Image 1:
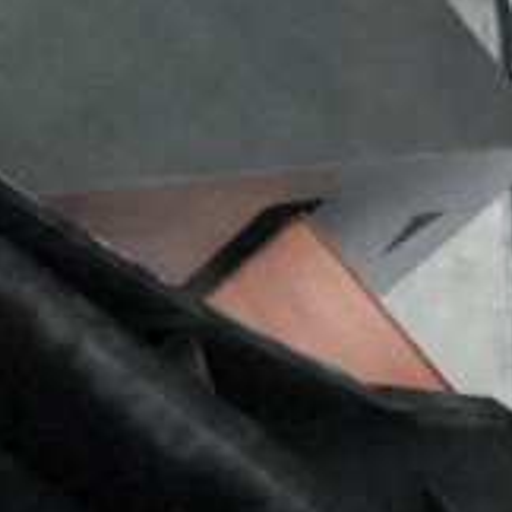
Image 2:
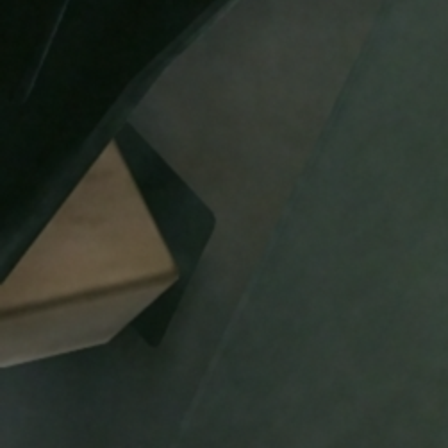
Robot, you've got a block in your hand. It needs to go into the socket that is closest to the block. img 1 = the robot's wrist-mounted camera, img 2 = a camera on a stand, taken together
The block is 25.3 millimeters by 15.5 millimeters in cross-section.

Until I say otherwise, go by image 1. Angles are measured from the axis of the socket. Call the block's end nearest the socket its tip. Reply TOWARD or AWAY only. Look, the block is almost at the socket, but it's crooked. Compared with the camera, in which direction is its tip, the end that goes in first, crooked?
TOWARD
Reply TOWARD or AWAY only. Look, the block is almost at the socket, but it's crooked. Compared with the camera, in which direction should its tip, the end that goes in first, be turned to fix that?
AWAY
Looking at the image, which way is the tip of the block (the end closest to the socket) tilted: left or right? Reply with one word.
left
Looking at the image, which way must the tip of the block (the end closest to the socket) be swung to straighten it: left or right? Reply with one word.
right
